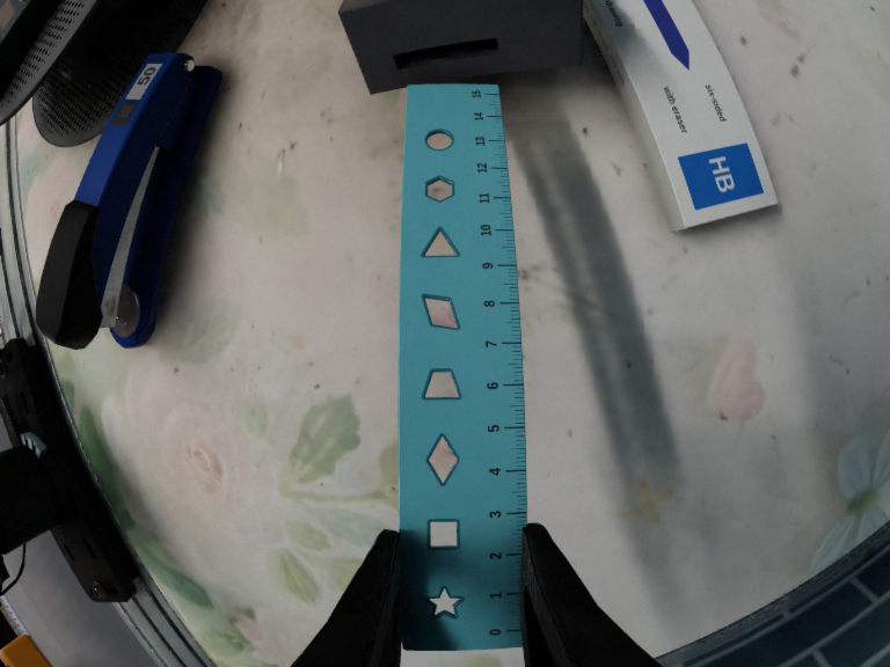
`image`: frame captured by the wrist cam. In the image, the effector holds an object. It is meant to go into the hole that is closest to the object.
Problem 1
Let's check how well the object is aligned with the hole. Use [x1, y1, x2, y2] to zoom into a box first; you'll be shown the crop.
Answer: [180, 0, 640, 460]
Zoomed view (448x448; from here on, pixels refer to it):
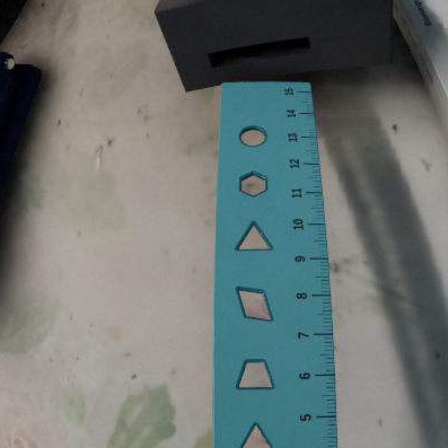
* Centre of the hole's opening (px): (259, 51)
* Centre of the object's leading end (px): (266, 83)
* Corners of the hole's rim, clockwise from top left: (207, 53), (309, 36), (311, 52), (212, 68)
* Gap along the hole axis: 8 mm
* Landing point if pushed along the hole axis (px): (265, 71)

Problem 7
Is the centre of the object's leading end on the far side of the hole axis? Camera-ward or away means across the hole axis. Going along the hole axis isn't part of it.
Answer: Yes

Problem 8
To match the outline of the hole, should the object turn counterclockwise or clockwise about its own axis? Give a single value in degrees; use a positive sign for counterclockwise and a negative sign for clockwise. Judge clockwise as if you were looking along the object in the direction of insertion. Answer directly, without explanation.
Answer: 11

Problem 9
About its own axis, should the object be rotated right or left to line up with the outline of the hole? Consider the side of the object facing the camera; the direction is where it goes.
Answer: Left

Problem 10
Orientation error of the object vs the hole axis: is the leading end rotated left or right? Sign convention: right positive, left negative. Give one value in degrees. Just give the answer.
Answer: 1

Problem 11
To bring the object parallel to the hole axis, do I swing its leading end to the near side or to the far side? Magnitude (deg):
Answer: 10° to the far side

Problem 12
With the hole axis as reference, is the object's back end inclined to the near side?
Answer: No
